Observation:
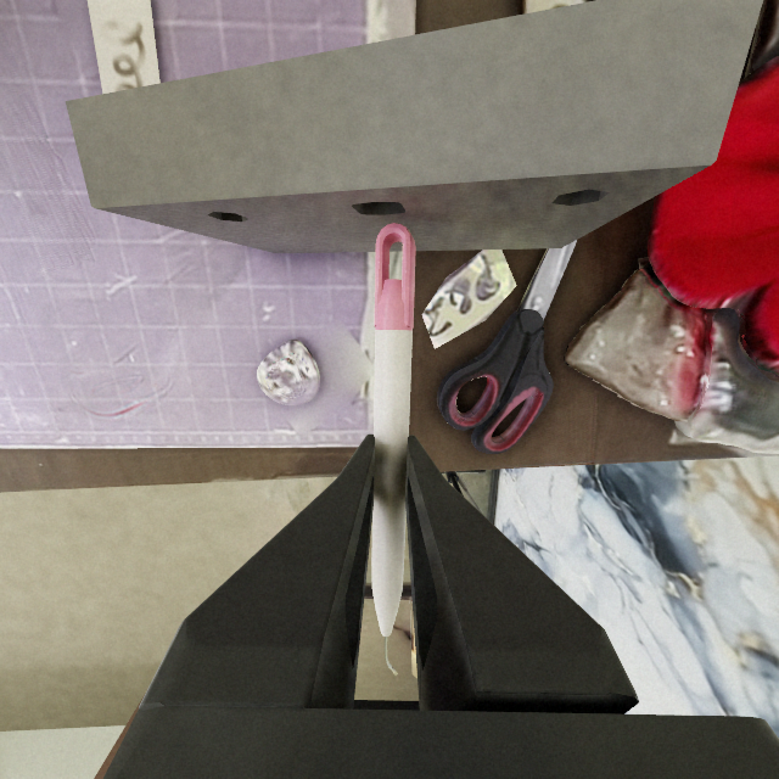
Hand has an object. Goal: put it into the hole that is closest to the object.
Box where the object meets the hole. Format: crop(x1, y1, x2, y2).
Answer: crop(290, 200, 490, 400)
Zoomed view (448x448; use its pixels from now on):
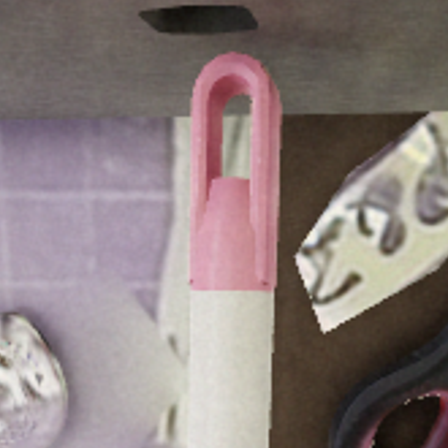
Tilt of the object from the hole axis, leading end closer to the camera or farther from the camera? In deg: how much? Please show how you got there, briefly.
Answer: If it were straight, the object would be seen about 78° from end-on
It's seen about 71° from end-on
Its back end leans 78 - 71 = 7° closer to the camera, so its leading end points farther from the camera
Answer: 7 deg farther
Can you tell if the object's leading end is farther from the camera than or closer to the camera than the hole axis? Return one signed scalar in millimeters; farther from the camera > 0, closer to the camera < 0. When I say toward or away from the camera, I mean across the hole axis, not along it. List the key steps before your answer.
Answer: Leading end at (238, 59), hole at (200, 20)
Gap along the axis ≈ 3.2 mm
Pushed straight in, it lands at (238, 34)
Its miss has a component of 12.5 px farther from the camera
Scale that way ≈ 2.06 px/mm
Offset = 12.5 / 2.06 = 6.1 mm
Answer: 6.1
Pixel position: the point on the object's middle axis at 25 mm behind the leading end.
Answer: (233, 237)
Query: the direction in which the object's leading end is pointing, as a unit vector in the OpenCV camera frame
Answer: [0.02, -0.98, -0.17]
